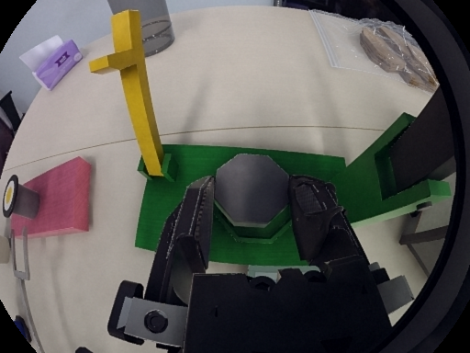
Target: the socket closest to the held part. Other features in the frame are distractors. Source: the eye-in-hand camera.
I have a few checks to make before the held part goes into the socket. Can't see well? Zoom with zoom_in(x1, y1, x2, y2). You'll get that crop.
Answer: zoom_in(170, 130, 310, 270)
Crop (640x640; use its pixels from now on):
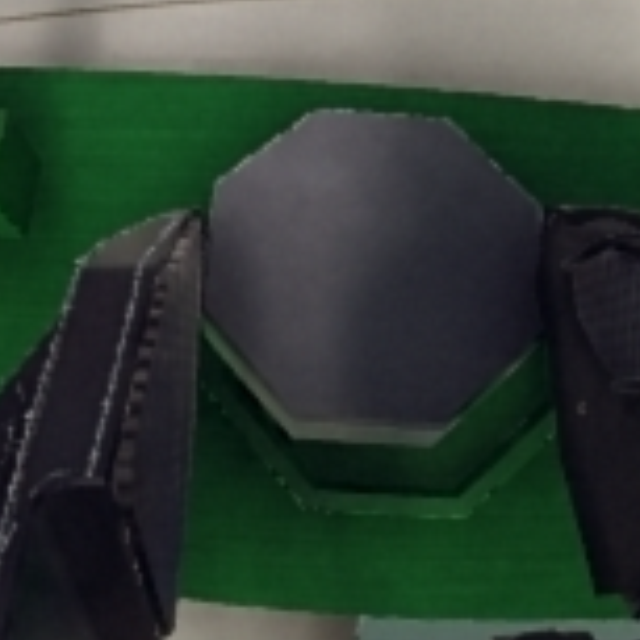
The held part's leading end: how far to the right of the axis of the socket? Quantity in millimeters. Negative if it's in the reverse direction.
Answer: -5.1
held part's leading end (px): (370, 288)
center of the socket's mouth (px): (396, 326)
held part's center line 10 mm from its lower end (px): (376, 260)
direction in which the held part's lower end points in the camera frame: [-0.01, 0.45, 0.90]
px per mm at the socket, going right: 6.9
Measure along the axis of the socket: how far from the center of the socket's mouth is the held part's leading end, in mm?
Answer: Unclear when looking along the axis: roughly 1 to 14 mm. A look from the side would help.
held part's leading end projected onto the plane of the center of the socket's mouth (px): (368, 297)
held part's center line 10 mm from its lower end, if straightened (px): (374, 267)
